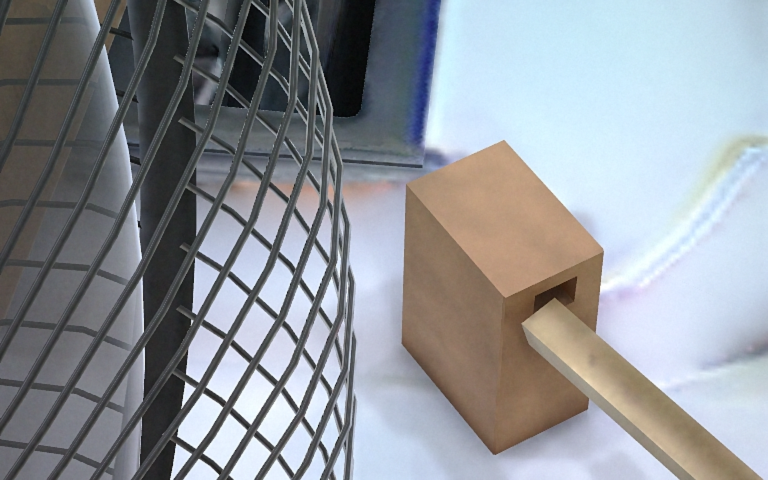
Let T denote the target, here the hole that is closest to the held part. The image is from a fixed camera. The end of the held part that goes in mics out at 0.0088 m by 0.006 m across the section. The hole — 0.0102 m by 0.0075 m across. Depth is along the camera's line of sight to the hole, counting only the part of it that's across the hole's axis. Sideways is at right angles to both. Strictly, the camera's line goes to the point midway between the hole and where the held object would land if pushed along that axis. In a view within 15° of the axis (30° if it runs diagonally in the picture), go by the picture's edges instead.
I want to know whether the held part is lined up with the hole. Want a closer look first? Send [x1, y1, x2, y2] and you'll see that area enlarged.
[460, 220, 660, 420]
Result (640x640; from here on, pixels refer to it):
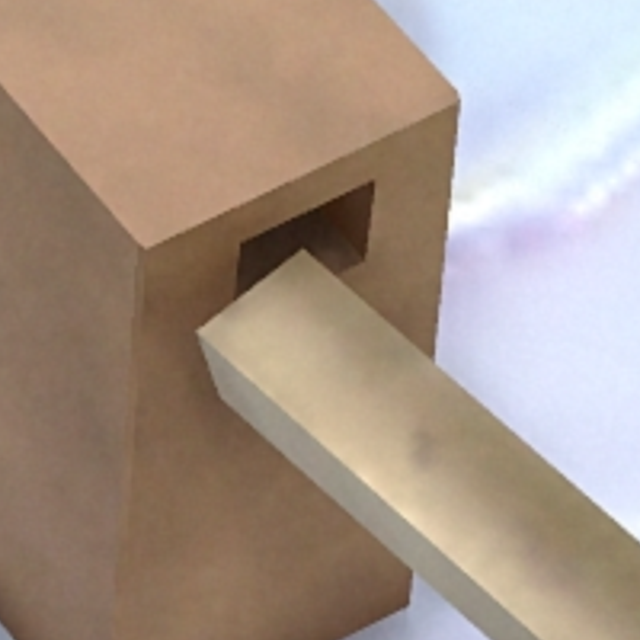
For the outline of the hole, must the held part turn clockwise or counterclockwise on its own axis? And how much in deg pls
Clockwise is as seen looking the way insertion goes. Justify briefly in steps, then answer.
Across its leading end, its midline runs from [204, 363] to [315, 280]
Matched to the hole, that would run from [201, 350] to [318, 293]
So it's rolled about 15° counterclockwise
=> clockwise, 15°
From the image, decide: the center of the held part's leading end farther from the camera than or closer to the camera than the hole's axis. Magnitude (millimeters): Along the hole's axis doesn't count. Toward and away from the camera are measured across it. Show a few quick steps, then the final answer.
Leading end at [260, 321], hole at [303, 251]
Gap along the axis ≈ 3.2 mm
Pushed straight in, it lands at [230, 287]
Its miss has a component of 21.4 px closer to the camera
Scale that way ≈ 8.59 px/mm
Offset = 21.4 / 8.59 = 2.5 mm
=> closer, 2.5 mm
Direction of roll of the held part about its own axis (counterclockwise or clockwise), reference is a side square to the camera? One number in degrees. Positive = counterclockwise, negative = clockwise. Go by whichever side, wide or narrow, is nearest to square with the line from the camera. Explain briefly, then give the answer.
Across its leading end, its midline runs from [204, 363] to [315, 280]
Square to the camera, that would run from [212, 375] to [307, 268]
So it's rolled about 18° clockwise
=> -18
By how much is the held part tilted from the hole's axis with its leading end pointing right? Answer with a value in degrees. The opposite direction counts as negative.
-6
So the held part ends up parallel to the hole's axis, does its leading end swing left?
no
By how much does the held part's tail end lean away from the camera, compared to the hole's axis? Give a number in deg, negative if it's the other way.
-10
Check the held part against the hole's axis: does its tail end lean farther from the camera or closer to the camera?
closer
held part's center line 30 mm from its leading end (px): [551, 577]
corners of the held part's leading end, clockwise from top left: [191, 331], [303, 248], [328, 311], [217, 394]
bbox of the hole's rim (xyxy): [230, 178, 376, 325]
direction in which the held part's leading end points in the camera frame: [-0.53, -0.48, 0.70]
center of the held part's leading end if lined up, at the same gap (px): [333, 285]
